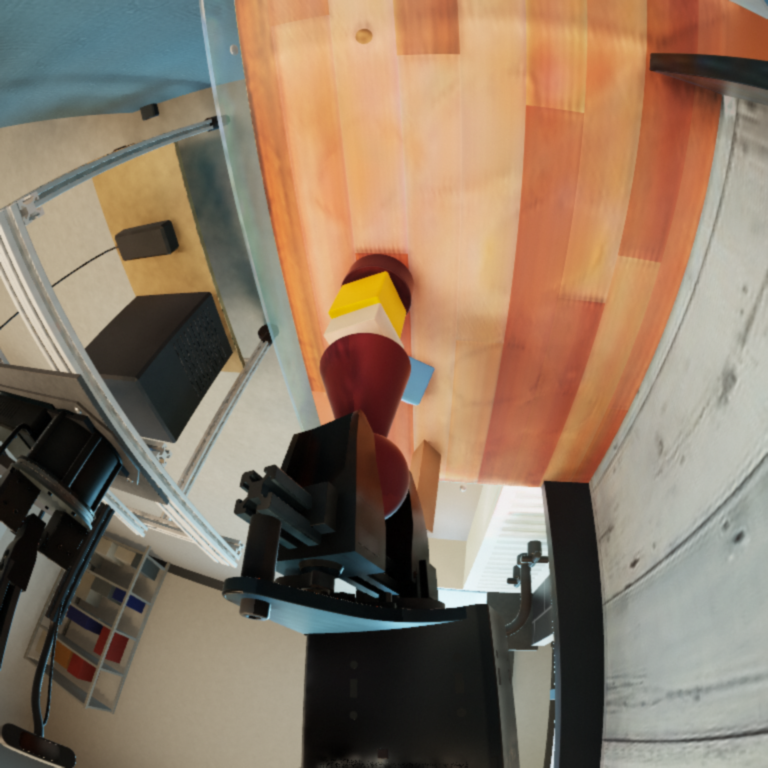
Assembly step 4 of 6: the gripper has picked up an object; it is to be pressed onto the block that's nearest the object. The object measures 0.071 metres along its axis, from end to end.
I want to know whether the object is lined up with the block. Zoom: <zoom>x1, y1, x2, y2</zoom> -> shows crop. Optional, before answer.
<zoom>260, 250, 460, 450</zoom>
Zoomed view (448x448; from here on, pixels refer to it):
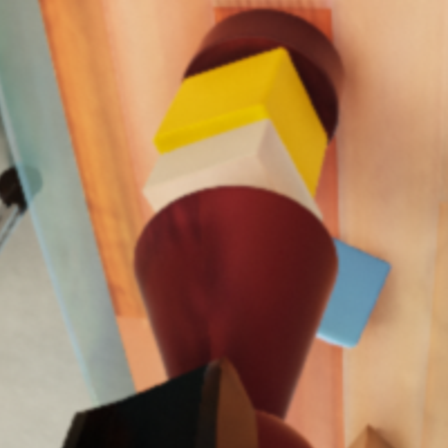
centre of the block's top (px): (227, 224)
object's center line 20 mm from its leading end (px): (233, 339)
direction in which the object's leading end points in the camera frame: [-0.02, -0.70, 0.71]
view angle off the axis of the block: 41 degrees
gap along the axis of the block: 18.3 mm
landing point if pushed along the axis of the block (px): (253, 206)
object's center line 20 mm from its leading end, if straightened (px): (212, 337)
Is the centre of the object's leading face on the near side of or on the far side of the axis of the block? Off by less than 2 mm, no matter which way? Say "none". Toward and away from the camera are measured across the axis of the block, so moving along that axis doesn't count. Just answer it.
near side
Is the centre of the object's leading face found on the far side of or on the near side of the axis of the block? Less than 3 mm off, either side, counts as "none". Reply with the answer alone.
near side
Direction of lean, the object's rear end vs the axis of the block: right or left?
right
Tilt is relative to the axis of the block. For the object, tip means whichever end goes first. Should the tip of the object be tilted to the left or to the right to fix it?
The tip should be tilted to the right.
